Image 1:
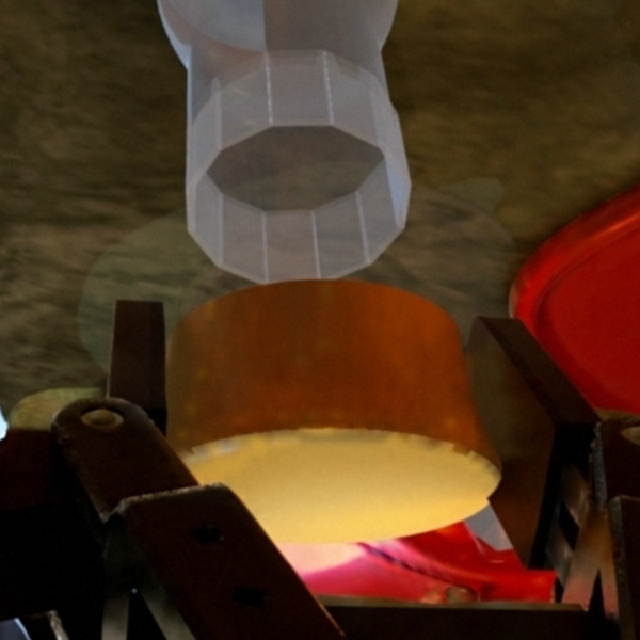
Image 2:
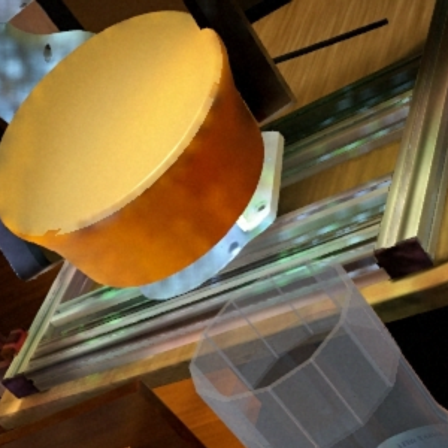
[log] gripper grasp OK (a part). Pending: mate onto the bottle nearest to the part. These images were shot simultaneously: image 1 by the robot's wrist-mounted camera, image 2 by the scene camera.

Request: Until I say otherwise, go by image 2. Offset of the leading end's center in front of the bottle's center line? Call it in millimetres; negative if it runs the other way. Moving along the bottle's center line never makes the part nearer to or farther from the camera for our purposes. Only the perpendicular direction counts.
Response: -3.4

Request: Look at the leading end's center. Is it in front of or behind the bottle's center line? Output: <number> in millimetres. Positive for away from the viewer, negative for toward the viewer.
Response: 3.4

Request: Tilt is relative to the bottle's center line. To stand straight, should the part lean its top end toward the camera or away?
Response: away
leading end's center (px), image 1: [312, 349]
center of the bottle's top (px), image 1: [297, 207]
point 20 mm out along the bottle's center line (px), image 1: [304, 286]
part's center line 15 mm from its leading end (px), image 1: [316, 440]
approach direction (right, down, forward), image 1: [0.01, -0.73, 0.68]
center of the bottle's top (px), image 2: [267, 326]
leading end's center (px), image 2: [164, 193]
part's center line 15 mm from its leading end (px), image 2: [122, 146]
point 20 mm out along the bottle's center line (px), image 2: [215, 261]
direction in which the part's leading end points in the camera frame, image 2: [0.56, 0.49, 0.67]
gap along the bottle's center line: 37.1 mm
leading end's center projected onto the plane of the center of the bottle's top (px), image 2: [264, 318]
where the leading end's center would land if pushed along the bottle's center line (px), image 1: [298, 192]

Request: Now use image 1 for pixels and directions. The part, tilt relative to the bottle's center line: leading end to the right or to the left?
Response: right

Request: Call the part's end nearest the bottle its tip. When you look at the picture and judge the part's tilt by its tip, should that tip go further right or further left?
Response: The tip should go further left.
